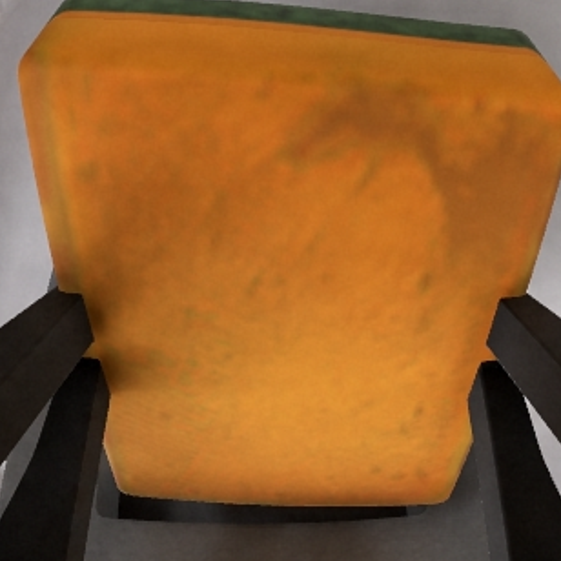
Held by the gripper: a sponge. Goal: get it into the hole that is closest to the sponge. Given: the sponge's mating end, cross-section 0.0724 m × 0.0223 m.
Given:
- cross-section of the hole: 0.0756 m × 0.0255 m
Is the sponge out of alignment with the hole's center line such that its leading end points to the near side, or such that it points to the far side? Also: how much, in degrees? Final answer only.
6 deg to the near side

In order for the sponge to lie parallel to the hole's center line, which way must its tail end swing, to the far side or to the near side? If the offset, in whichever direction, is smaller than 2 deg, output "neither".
Near side

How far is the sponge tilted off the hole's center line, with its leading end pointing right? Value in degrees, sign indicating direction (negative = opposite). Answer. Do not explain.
-1

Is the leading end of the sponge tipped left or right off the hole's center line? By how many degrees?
1 deg left

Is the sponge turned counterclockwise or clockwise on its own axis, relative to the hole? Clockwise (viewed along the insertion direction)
Clockwise

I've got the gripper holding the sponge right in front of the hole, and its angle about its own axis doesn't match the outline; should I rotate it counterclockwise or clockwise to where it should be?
Rotate it 2° counterclockwise.
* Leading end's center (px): (284, 467)
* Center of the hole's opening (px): (260, 473)
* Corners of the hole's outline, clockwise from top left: (105, 422), (415, 420), (429, 515), (92, 517)
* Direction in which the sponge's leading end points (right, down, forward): [-0.03, 0.86, 0.51]
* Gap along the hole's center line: 5.0 mm
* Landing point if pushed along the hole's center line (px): (284, 475)
